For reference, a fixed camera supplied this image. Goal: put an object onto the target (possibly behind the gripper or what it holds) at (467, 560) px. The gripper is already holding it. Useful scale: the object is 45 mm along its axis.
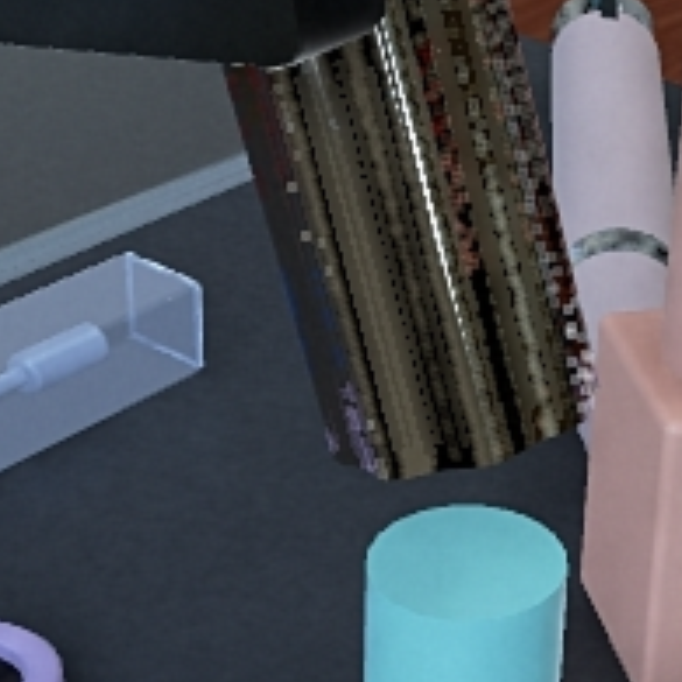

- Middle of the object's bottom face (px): (469, 421)
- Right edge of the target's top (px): (568, 562)
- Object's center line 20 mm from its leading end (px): (382, 87)
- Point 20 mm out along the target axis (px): (479, 267)
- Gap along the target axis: 10.1 mm
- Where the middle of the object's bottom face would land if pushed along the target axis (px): (463, 564)
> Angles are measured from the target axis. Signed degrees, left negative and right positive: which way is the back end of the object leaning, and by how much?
-15°
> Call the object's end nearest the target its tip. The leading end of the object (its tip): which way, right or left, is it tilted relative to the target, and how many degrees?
Right, 15°
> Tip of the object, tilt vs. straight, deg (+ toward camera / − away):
12°
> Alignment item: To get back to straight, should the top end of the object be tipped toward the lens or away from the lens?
The top end should be tipped 12° toward the lens.
